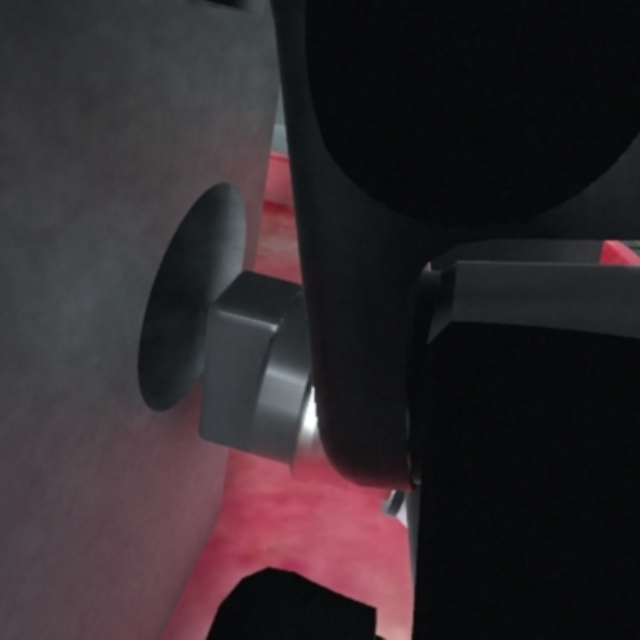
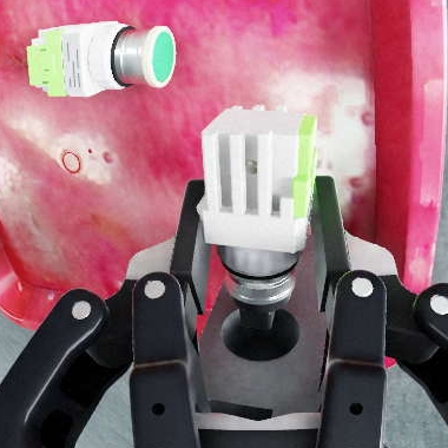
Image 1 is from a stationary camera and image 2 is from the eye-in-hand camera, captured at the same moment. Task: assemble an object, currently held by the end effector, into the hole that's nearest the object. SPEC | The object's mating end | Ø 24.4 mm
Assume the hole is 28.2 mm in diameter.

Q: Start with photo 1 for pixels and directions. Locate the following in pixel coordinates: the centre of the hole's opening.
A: (201, 295)
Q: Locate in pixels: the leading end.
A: (218, 352)
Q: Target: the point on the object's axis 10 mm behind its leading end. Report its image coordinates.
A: (291, 372)
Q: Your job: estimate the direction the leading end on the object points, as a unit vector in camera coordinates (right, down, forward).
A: [-0.97, -0.25, 0.07]
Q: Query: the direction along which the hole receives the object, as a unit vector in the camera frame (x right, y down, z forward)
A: [-0.96, -0.26, 0.06]
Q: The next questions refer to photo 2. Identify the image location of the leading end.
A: (260, 309)
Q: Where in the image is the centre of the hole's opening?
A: (260, 330)
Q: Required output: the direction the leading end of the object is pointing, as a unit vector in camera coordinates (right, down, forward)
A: [-0.03, 0.87, 0.50]
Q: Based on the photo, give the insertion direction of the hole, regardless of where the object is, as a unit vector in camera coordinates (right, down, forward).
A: [-0.02, 0.88, 0.48]
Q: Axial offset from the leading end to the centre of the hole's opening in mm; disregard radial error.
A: 2.3 mm
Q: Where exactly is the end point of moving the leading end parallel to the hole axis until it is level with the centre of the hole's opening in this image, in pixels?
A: (261, 313)
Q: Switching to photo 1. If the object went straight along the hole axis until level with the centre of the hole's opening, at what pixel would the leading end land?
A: (201, 347)
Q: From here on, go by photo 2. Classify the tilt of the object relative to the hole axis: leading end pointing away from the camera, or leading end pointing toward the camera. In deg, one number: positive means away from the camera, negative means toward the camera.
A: 1
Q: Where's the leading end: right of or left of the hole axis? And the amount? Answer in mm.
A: 0.5 mm right
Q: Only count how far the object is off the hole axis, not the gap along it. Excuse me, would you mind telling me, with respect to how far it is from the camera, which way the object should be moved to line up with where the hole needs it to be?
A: Nearer the camera
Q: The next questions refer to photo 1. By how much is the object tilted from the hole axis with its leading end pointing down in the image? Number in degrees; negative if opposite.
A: 0
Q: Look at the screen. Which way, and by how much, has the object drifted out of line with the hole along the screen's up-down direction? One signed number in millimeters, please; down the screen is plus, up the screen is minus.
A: +6.2 mm
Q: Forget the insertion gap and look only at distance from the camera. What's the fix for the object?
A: Move it toward the camera.
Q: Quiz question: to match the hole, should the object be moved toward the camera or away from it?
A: Toward it
